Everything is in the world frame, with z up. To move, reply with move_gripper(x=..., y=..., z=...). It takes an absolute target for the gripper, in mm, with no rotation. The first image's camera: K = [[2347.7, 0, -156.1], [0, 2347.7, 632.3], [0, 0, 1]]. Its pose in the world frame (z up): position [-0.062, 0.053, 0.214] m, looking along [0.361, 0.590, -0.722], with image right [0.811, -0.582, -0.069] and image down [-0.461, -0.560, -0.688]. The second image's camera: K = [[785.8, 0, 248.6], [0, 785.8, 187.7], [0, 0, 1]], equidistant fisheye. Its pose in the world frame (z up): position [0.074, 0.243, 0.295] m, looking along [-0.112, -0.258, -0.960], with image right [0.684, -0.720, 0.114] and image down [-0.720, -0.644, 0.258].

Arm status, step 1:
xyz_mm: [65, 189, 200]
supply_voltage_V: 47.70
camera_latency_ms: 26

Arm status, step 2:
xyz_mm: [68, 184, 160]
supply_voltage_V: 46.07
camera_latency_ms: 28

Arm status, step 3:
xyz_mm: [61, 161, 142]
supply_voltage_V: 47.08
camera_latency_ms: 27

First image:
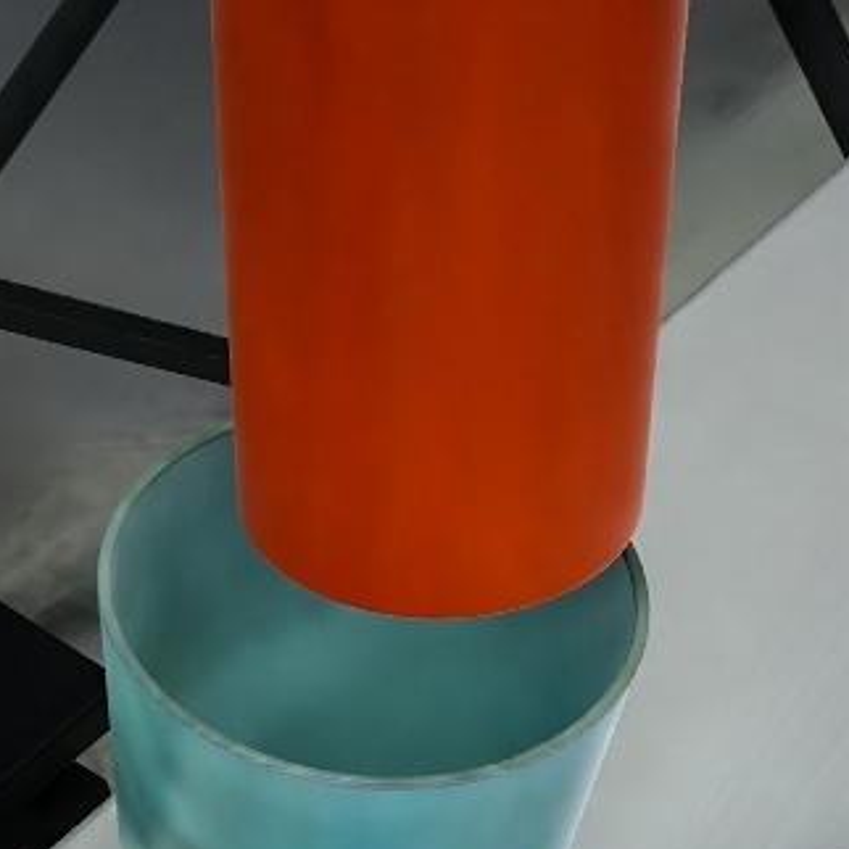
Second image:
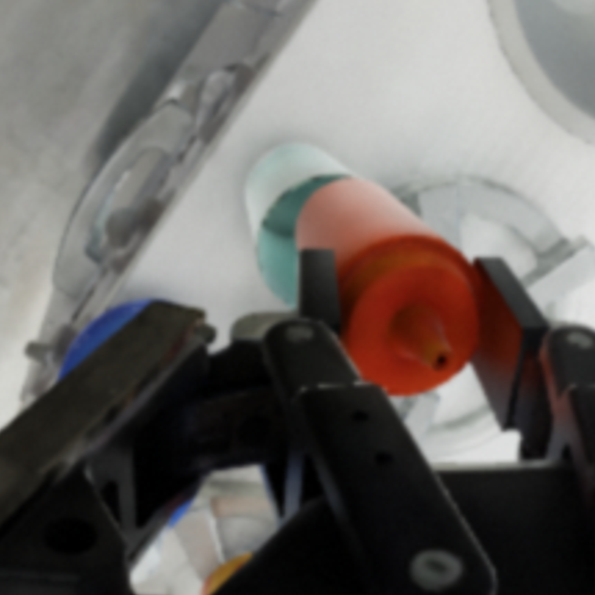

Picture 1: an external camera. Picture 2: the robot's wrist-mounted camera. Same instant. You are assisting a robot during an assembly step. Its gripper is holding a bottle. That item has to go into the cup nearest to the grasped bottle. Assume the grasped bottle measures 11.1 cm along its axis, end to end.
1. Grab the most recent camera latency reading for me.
27 ms
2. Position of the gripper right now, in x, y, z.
[61, 161, 142]
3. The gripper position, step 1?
[65, 189, 200]
